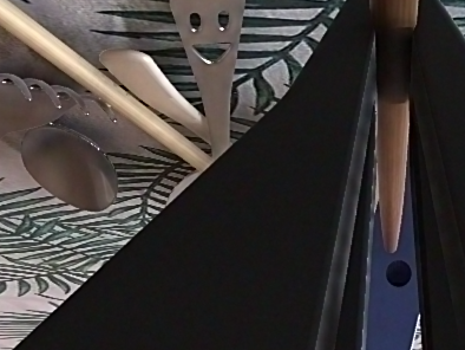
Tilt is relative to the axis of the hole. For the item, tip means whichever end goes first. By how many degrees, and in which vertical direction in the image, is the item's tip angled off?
5° up
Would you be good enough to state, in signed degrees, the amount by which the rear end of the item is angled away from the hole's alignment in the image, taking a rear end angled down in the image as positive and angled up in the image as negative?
+5°
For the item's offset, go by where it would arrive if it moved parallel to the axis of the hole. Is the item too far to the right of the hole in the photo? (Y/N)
N
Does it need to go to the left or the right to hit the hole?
right
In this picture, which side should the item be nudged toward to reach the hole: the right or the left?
It should be nudged toward the right.
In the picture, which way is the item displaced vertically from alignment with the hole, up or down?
Up
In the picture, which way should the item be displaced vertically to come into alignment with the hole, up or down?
Down
